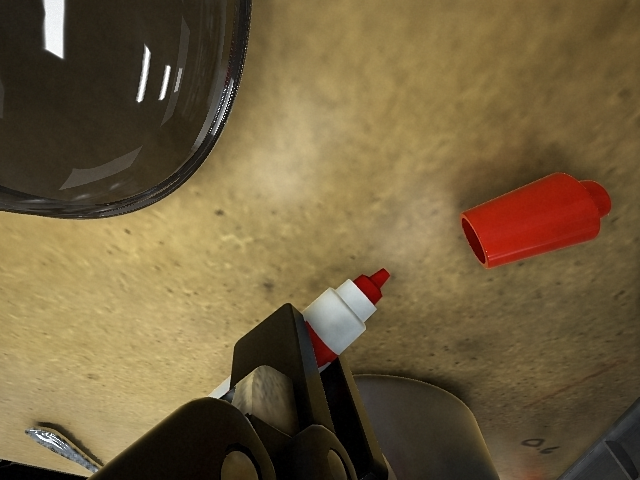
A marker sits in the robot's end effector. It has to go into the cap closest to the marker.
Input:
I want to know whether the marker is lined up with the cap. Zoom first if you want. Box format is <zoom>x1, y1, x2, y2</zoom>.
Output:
<zoom>290, 150, 540, 400</zoom>
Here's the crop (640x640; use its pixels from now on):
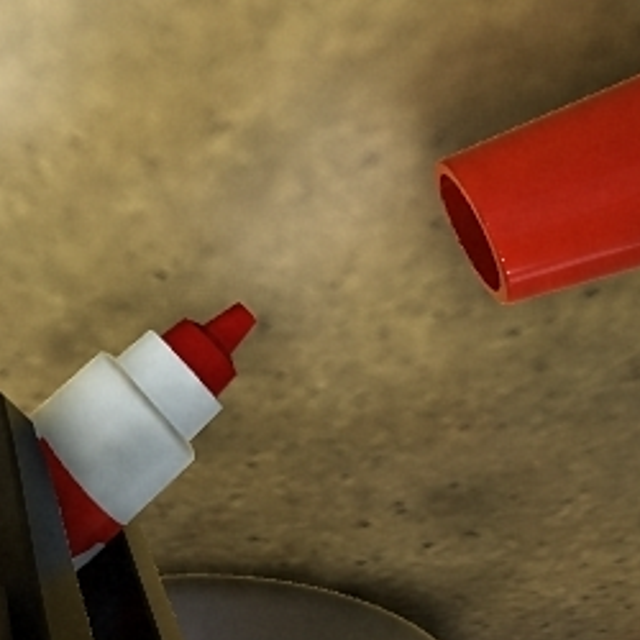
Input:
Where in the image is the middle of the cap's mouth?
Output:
(468, 231)
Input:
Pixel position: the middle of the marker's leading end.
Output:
(246, 312)
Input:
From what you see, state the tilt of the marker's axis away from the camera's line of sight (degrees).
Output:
81 deg
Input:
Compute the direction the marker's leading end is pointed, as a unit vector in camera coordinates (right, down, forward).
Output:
[0.75, -0.66, 0.06]
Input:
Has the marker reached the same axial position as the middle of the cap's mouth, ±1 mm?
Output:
no
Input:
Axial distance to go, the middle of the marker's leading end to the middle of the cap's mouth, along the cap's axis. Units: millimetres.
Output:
25.0 mm
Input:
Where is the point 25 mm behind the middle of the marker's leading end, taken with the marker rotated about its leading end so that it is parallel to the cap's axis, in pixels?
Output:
(65, 375)
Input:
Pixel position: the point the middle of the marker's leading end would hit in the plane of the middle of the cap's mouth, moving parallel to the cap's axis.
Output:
(465, 235)
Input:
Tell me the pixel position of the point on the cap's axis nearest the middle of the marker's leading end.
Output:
(243, 311)
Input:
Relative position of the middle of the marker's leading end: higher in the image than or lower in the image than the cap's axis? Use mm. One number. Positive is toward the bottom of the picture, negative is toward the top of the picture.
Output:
0.2
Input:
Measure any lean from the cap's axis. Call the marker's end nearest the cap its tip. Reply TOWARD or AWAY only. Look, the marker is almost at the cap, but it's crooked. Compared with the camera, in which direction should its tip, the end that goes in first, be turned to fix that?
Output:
TOWARD
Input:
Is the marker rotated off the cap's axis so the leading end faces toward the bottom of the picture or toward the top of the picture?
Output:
up
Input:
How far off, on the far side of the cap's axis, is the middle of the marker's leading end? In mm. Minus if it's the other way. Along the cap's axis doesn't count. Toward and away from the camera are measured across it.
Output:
2.4
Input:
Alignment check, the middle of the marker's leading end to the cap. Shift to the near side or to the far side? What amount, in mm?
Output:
near side, 2.4 mm
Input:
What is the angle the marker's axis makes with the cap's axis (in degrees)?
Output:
28 deg
